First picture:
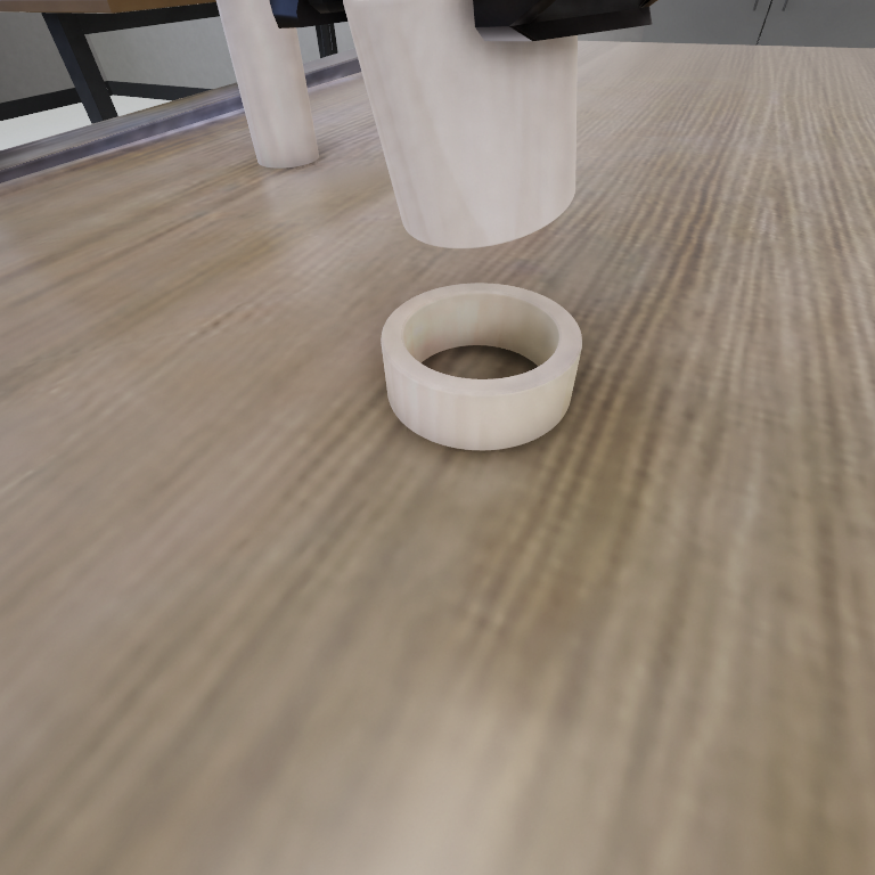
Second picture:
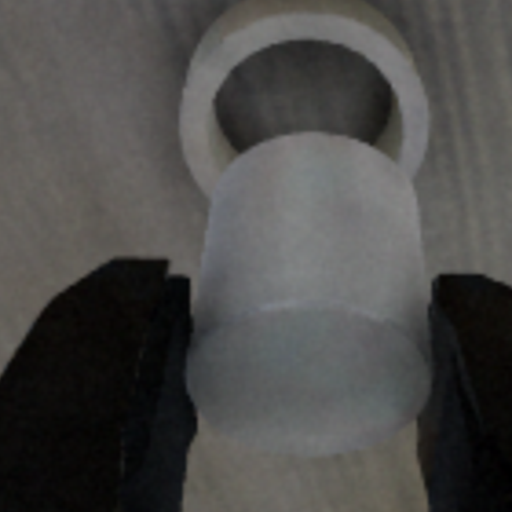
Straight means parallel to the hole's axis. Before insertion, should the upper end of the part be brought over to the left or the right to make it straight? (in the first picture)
right
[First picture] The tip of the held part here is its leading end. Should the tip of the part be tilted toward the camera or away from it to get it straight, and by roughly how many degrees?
Toward the camera, 7°
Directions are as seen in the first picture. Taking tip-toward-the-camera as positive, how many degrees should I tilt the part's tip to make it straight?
7 degrees
